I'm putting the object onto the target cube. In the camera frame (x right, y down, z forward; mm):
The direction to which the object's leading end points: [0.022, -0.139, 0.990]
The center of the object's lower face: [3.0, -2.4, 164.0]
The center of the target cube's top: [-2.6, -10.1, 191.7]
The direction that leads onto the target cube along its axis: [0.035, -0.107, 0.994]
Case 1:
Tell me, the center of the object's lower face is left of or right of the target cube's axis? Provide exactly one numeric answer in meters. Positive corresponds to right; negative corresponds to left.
0.007
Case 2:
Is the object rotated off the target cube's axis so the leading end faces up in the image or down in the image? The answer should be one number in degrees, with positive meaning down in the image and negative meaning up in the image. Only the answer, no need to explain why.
-2
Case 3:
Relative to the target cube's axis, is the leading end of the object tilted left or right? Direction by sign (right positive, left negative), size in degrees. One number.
-1
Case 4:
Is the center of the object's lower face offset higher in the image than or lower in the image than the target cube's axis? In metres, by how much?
lower, 0.005 m
